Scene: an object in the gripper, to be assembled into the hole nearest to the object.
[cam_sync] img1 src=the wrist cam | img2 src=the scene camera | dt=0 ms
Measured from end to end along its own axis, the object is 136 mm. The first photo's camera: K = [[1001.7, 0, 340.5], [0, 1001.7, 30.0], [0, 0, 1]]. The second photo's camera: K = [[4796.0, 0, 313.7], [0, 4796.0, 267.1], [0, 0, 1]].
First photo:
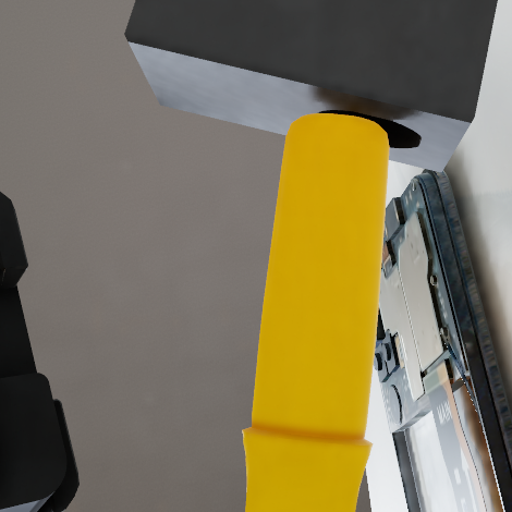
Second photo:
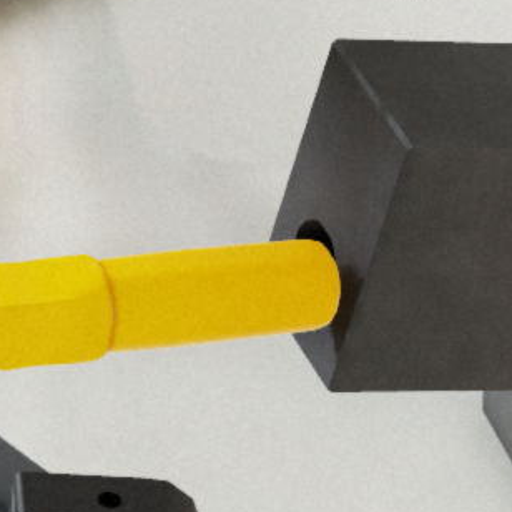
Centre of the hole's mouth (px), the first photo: [368, 129]
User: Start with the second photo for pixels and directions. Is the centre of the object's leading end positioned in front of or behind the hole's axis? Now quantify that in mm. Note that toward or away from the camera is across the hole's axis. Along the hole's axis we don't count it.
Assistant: In front, 7.8 mm
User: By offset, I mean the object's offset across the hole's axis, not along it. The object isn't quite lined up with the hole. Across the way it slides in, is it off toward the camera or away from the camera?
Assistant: toward
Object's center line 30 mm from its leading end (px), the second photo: [101, 307]
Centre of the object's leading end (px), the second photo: [328, 282]
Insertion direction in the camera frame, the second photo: [0.89, 0.00, 0.46]
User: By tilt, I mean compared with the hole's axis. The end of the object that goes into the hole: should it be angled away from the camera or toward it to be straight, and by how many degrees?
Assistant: Away from the camera, 6°
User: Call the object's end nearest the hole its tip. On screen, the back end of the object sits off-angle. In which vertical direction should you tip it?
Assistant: Up
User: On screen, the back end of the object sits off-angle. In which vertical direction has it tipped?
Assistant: Down
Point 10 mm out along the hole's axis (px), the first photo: [348, 216]
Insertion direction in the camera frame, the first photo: [0.23, -0.91, 0.34]
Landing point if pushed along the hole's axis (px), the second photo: [341, 282]
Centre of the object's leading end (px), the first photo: [339, 121]
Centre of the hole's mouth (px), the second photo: [312, 269]
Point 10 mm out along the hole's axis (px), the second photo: [240, 269]
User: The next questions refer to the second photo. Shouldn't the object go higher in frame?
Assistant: Yes
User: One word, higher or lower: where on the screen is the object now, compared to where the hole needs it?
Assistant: lower
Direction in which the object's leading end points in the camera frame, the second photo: [0.92, -0.10, 0.37]
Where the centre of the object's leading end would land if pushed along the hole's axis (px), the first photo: [343, 105]
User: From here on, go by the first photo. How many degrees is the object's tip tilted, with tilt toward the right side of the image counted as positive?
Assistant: -8°
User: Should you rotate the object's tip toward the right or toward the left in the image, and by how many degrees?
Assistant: Toward the right, 8°
